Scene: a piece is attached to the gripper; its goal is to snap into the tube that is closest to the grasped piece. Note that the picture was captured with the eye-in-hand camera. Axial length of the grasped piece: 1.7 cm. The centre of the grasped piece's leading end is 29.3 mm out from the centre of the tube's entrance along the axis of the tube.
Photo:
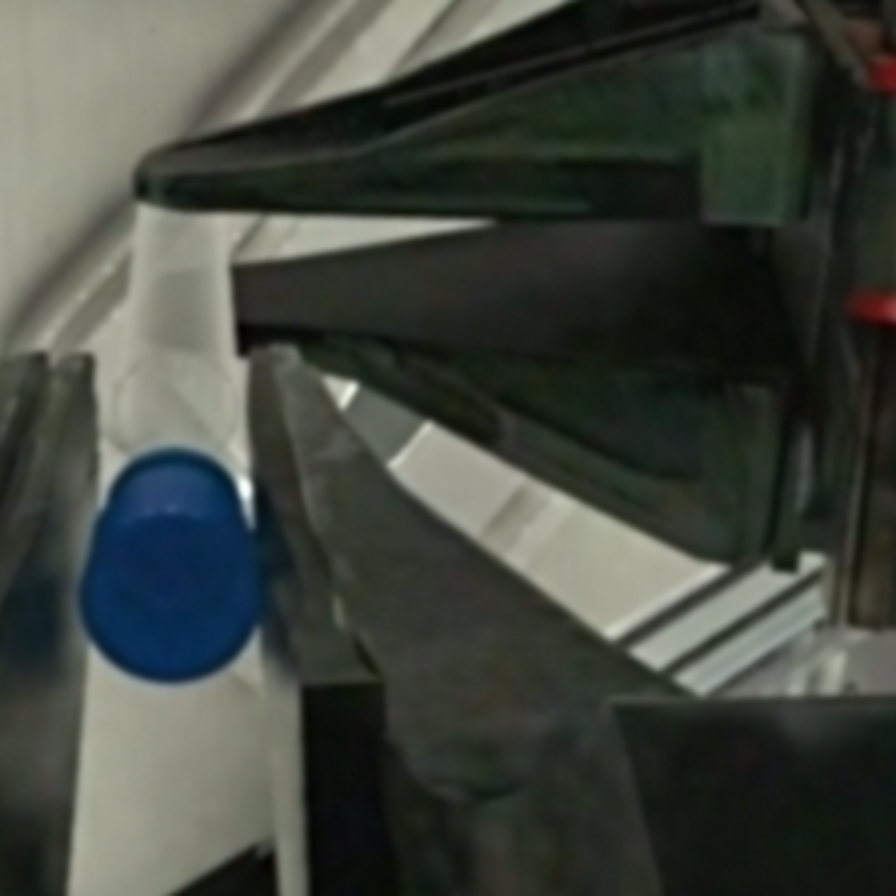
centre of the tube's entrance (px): (177, 410)
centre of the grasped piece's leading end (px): (174, 505)
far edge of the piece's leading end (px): (173, 570)
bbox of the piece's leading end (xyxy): [105, 440, 244, 570]
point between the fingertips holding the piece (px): (166, 293)
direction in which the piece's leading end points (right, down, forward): [0.01, -0.18, 0.98]
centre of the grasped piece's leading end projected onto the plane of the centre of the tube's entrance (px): (177, 366)

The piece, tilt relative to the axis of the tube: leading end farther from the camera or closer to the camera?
farther

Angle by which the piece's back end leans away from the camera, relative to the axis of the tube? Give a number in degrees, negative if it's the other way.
-4

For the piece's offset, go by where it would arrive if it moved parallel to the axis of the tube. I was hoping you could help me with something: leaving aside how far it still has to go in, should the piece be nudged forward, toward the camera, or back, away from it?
back
